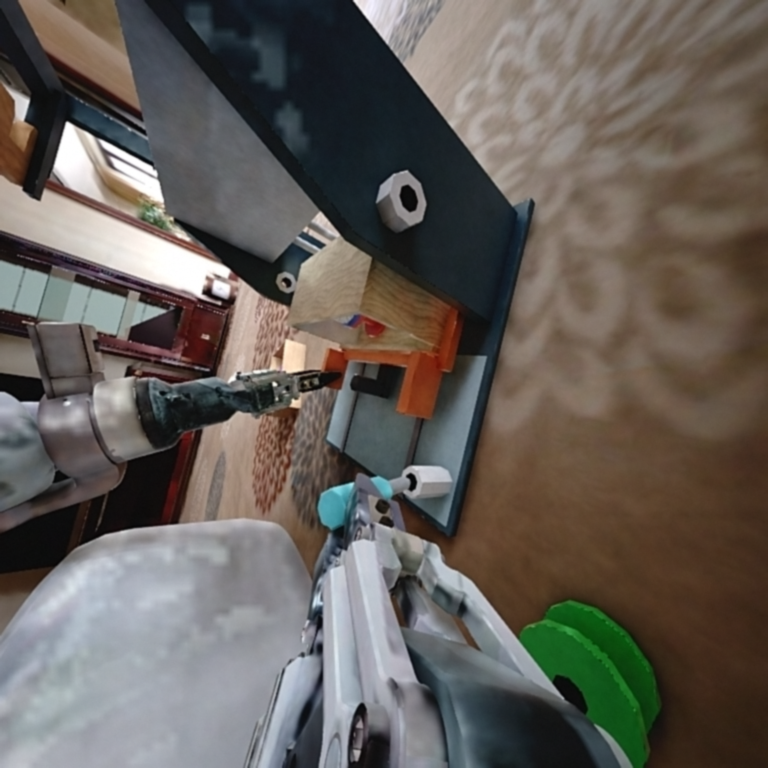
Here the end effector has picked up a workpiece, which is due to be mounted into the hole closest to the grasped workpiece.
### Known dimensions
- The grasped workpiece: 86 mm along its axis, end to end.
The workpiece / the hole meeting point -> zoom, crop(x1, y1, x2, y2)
crop(360, 430, 460, 530)
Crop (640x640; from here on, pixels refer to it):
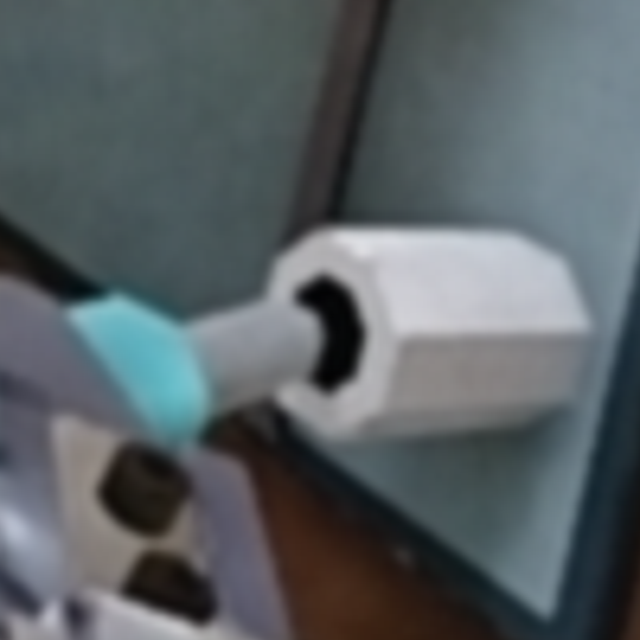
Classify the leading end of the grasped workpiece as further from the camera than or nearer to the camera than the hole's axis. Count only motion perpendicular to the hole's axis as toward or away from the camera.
Nearer
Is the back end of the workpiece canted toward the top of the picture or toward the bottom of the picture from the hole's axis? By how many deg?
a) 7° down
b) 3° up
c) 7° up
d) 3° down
a
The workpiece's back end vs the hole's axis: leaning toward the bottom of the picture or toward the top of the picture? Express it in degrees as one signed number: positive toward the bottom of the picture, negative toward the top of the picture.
7
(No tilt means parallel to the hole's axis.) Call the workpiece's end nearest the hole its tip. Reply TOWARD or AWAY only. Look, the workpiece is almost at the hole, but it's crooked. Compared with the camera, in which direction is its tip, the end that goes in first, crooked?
AWAY
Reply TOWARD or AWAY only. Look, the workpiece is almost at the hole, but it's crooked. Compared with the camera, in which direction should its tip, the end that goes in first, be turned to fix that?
TOWARD
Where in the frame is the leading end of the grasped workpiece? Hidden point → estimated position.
(303, 334)
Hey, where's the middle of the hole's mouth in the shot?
(325, 332)
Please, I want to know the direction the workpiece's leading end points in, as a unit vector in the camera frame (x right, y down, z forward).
[0.50, 0.18, 0.85]
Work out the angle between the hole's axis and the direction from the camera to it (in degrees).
45°
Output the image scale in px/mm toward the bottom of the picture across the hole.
8.9
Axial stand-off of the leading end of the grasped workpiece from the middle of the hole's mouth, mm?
5 mm
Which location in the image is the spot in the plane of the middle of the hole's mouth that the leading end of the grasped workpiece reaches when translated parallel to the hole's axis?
(335, 333)
